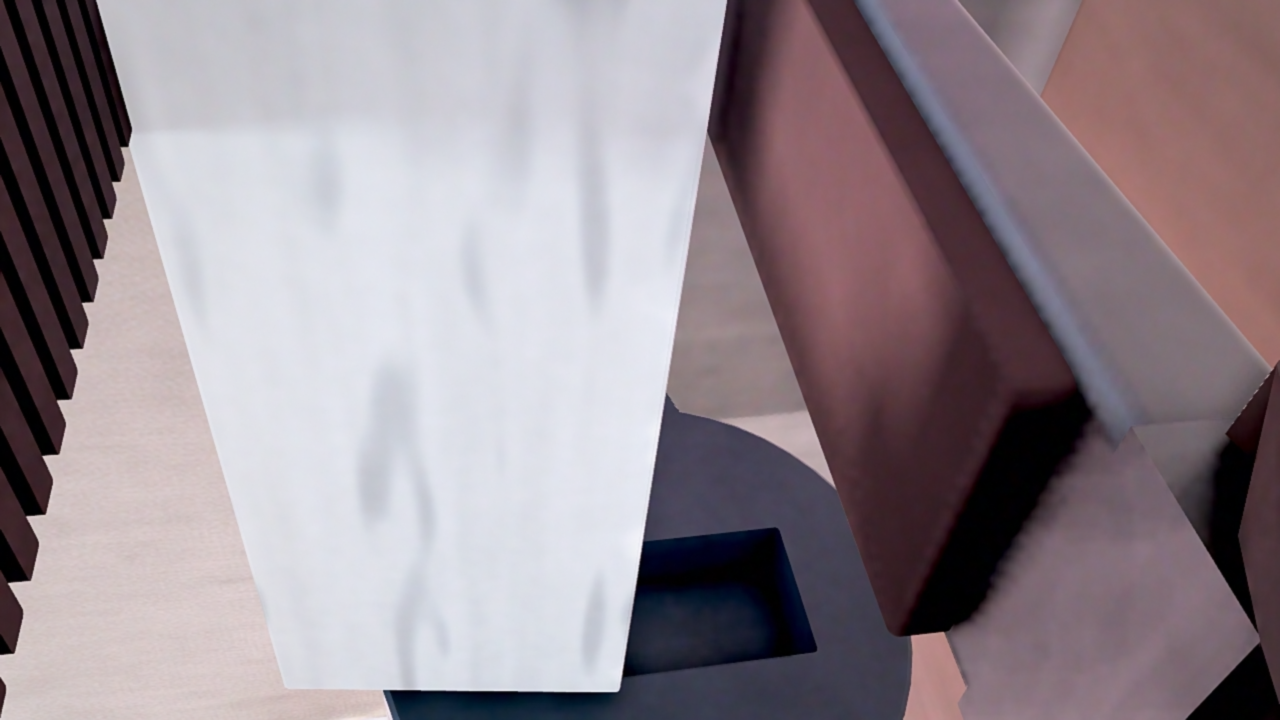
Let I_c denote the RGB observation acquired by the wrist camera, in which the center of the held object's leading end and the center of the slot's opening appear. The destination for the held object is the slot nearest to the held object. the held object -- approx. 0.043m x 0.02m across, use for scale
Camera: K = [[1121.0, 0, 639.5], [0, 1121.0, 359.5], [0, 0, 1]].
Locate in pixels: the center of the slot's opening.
(647, 604)
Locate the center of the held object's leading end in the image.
(460, 623)
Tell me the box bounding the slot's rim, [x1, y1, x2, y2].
[483, 526, 818, 693]
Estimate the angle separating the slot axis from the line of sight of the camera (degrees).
32
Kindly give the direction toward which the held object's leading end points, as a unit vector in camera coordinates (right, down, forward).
[-0.09, 0.69, 0.72]
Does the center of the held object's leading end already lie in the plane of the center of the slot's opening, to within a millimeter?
Yes
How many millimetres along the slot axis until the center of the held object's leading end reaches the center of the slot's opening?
0.7 mm
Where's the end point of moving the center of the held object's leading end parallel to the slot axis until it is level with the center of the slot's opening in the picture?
(460, 626)
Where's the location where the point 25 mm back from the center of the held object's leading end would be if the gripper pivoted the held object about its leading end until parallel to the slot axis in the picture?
(452, 514)
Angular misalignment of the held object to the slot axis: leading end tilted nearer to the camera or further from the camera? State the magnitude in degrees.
0°
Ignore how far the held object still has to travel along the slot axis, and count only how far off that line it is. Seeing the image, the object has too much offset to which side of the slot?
The left
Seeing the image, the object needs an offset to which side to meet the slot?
The right
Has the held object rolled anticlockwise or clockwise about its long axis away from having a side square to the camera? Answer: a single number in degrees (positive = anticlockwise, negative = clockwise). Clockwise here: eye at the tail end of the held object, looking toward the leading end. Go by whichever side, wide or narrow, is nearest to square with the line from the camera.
-7
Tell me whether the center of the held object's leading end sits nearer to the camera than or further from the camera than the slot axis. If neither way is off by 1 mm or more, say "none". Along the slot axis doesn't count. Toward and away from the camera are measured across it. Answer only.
Nearer
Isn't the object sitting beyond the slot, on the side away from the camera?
No
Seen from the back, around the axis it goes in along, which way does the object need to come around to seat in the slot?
Counterclockwise
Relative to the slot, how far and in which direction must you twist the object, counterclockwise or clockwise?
Twist it 8° counterclockwise.
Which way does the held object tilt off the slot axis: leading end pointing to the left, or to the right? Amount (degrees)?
0°
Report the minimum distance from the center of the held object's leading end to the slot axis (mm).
26.0
